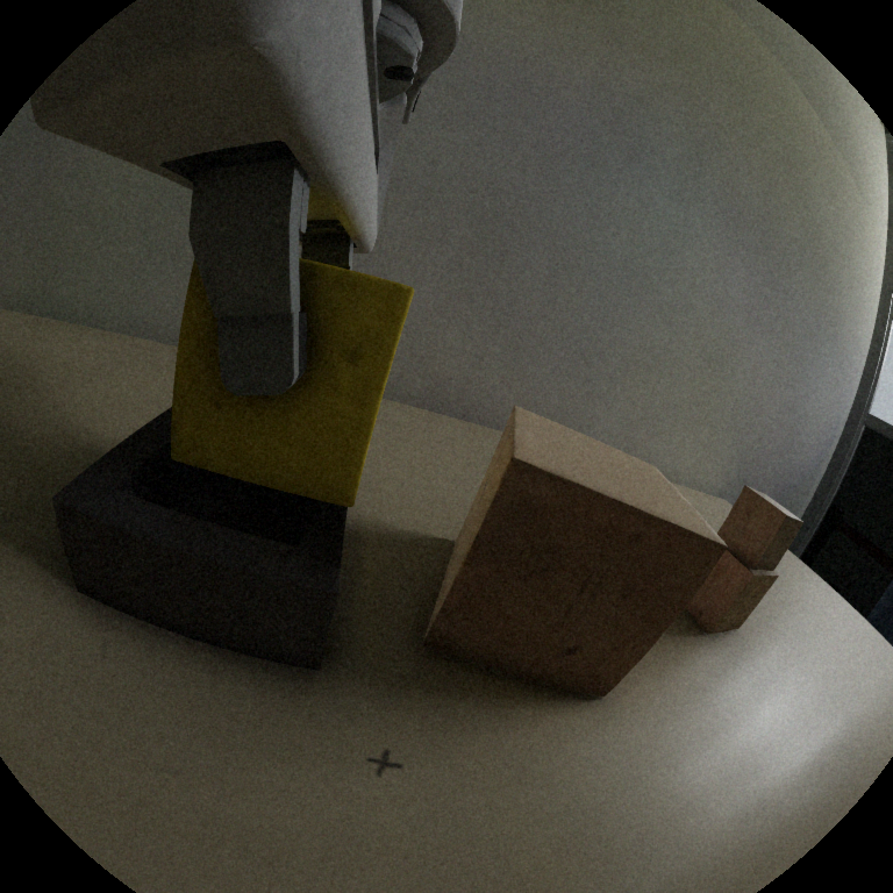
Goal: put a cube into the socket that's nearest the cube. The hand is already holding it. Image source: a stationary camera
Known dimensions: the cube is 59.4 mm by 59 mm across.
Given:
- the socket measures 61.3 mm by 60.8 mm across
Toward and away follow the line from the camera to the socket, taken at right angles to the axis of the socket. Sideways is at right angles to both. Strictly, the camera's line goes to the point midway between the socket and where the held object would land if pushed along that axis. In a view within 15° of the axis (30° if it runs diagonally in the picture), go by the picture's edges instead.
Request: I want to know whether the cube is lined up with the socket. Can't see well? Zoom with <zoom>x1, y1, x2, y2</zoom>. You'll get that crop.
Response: <zoom>0, 220, 450, 670</zoom>
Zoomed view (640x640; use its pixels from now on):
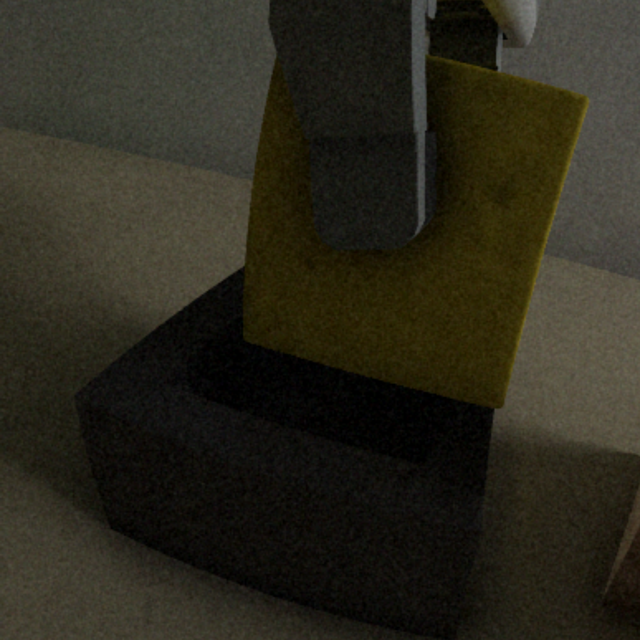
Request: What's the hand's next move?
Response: Move the cube 16.7 mm to the left and 5.5 mm toward the viewer. Then slide it straight in.
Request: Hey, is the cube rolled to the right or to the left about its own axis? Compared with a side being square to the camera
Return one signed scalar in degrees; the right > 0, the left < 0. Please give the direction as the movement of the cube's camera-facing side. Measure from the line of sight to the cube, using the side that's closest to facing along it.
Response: -11.6
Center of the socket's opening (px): (330, 356)
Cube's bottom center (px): (399, 322)
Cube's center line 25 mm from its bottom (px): (416, 227)
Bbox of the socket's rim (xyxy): [163, 284, 461, 464]
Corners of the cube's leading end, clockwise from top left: (241, 342), (337, 262), (519, 308), (502, 412)
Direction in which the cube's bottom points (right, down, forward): [-0.31, 0.89, 0.33]
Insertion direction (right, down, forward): [-0.33, 0.88, 0.33]
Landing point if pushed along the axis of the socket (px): (394, 355)
